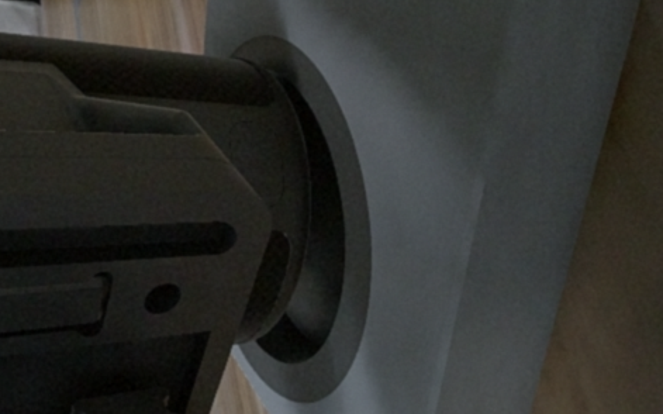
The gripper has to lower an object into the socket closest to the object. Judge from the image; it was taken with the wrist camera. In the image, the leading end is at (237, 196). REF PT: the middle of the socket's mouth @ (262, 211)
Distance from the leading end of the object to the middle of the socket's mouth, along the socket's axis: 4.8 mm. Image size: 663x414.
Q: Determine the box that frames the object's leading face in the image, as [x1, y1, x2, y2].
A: [185, 64, 315, 337]

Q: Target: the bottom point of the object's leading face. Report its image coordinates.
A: (241, 336)

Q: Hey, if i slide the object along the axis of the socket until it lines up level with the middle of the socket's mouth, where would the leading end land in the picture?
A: (252, 195)

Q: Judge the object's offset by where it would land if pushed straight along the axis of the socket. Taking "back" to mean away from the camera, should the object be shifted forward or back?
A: forward

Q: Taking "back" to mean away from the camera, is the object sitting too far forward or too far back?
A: too far back

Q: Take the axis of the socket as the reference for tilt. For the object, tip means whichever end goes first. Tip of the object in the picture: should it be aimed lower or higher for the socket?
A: higher

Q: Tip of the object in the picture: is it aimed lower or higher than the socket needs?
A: lower

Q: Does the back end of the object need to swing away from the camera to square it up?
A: Yes

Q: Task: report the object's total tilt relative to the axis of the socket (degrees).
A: 7 degrees
